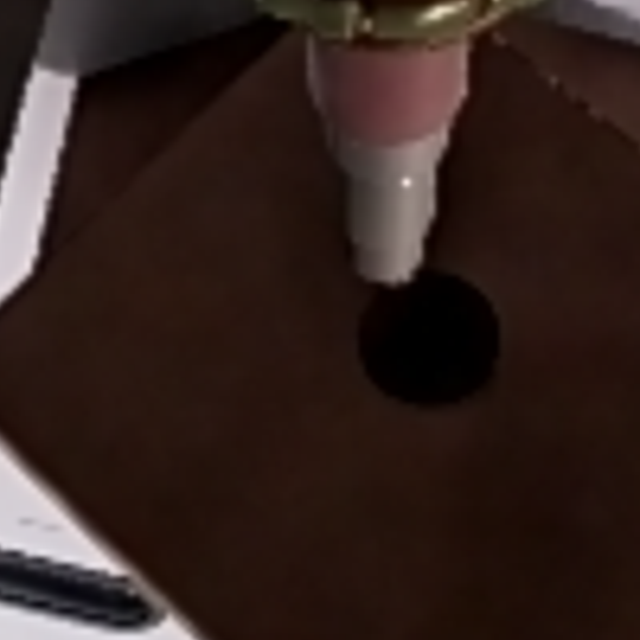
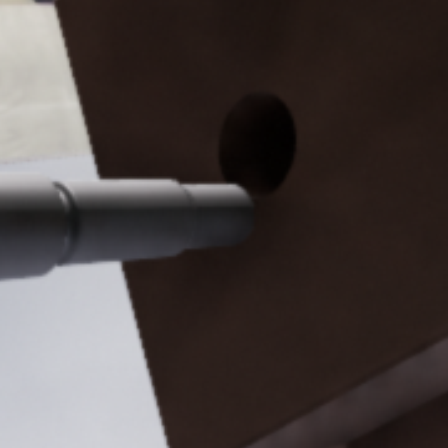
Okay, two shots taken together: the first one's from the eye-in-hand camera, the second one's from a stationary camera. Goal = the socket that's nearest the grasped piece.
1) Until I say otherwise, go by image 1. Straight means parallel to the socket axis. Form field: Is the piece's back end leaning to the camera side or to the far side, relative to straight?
The back end leans 6° to the far side.

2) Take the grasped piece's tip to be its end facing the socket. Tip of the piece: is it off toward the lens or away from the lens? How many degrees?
Toward the lens, 6°

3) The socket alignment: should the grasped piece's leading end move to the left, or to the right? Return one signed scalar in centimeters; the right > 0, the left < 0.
0.46

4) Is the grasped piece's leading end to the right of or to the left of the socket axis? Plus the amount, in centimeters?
Left, 0.46 cm

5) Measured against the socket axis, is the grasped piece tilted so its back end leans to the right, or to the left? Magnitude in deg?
Right, 1 deg

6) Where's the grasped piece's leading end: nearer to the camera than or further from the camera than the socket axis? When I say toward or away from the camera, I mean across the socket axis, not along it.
Further

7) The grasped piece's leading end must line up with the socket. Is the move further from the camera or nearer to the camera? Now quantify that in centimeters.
Nearer, 0.84 cm
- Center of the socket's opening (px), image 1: (428, 337)
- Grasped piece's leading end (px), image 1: (384, 252)
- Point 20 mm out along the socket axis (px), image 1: (430, 270)
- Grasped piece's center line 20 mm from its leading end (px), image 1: (386, 156)
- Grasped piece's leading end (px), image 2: (239, 214)
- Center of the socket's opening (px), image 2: (256, 145)
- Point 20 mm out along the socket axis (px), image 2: (113, 127)
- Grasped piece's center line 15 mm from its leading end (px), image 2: (125, 220)
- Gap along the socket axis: 0.32 cm
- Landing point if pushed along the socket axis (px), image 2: (259, 215)
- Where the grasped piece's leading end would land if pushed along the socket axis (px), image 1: (384, 262)
